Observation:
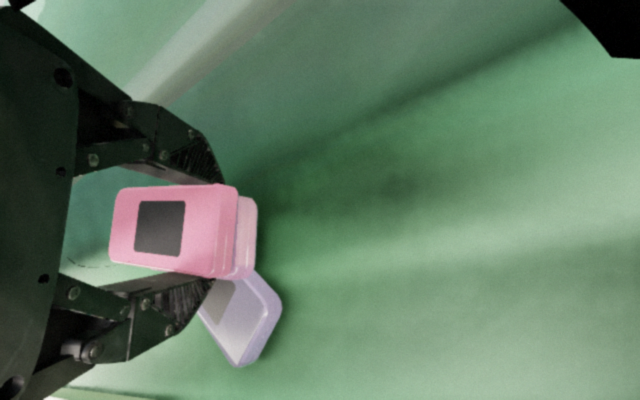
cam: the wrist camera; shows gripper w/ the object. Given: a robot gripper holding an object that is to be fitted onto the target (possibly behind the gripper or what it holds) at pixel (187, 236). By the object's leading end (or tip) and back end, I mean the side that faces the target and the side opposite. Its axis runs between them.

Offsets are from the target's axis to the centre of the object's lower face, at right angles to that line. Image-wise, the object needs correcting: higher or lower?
Lower
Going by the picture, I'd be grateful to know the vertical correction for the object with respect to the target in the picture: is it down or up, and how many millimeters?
Down, 5.5 mm
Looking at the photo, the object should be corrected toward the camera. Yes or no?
No
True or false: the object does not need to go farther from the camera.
False
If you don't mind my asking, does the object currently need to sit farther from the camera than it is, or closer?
farther
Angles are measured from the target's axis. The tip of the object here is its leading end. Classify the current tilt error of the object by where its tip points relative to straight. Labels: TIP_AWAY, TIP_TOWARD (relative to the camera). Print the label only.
TIP_AWAY
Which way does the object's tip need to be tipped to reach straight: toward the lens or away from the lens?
Toward the lens, by 6.7°.
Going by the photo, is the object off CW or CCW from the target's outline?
It's off 2.4° CW.
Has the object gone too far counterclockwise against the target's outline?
No
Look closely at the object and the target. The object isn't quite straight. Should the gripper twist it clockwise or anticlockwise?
anticlockwise
